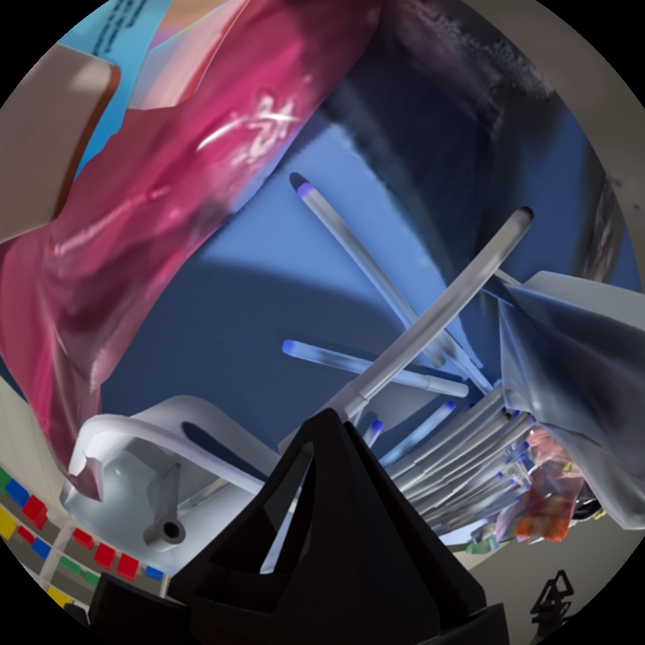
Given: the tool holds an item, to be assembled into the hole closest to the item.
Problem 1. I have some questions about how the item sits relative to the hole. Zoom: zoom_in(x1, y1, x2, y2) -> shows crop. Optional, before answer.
zoom_in(30, 315, 360, 645)
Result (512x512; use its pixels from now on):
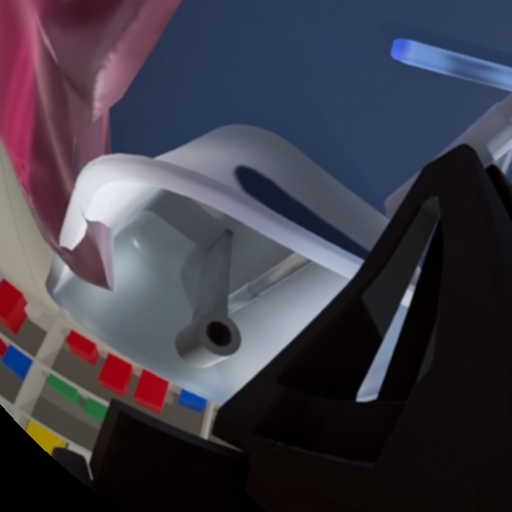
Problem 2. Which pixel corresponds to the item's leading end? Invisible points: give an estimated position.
[395, 215]
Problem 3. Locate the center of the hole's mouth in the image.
[219, 333]
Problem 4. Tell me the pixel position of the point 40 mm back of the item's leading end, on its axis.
[505, 124]
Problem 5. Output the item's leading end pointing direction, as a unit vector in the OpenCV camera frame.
[-0.70, 0.70, 0.14]
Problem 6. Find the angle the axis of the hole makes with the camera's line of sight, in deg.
28°
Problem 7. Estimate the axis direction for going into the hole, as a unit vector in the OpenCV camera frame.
[-0.71, 0.69, 0.14]
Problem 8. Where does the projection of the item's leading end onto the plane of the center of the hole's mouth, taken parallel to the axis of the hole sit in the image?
[211, 338]
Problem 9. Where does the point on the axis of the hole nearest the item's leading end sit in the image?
[402, 209]
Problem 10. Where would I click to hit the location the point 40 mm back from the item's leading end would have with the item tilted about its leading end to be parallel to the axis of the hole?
[505, 125]
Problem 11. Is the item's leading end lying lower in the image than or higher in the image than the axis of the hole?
lower
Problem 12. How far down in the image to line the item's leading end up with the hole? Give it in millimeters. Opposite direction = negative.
-4.6
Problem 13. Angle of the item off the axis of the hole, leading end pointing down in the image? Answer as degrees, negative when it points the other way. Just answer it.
0
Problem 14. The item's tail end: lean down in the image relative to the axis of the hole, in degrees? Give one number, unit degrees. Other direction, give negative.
0
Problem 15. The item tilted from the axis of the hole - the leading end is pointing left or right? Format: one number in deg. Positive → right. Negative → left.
0
